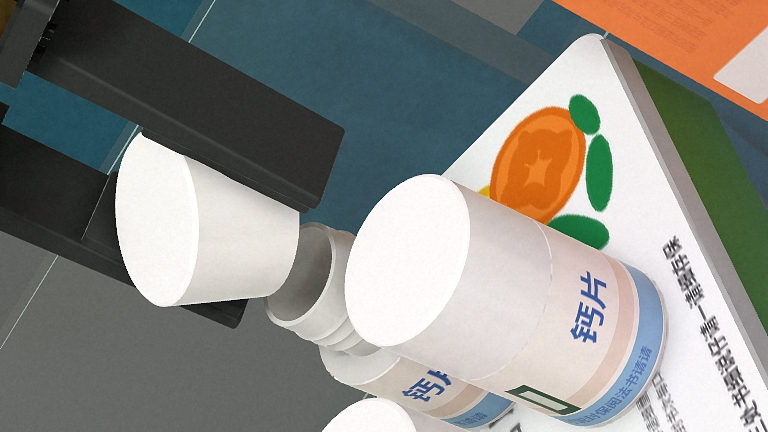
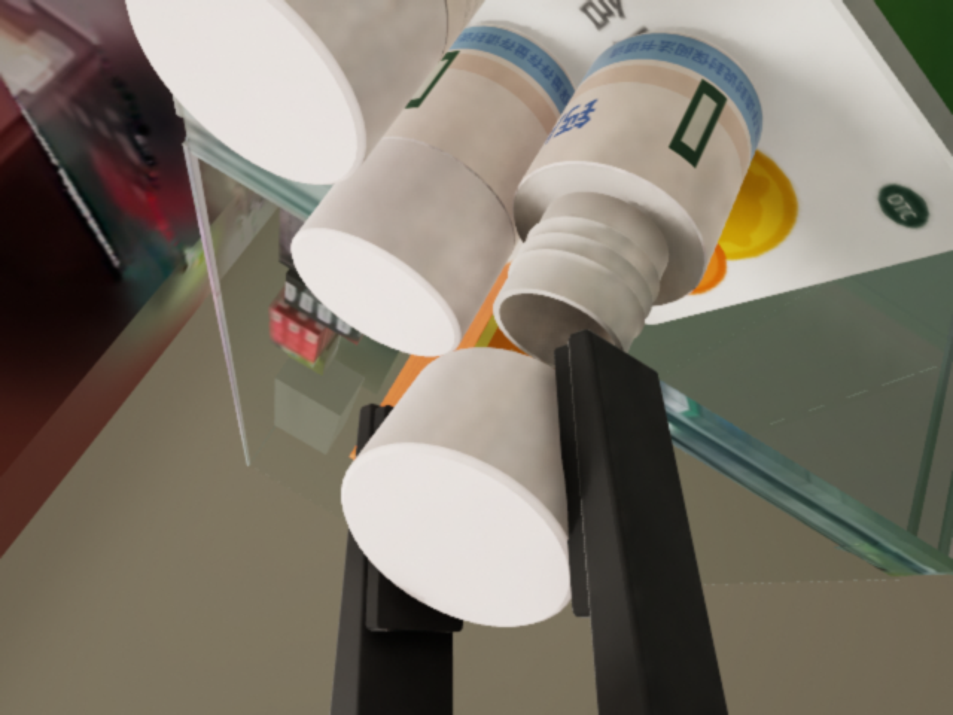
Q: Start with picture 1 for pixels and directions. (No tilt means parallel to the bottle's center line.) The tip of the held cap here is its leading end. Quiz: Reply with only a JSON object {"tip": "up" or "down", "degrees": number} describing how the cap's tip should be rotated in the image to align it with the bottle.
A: {"tip": "down", "degrees": 24}
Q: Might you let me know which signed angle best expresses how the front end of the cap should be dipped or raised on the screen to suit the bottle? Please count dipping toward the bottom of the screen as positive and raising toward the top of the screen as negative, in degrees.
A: +24°
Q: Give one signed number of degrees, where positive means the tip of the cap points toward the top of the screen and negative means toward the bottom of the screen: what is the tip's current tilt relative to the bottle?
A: 24
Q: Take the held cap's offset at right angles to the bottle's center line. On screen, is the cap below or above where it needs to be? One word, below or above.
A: above
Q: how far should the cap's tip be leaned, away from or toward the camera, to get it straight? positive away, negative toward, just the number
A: +2°
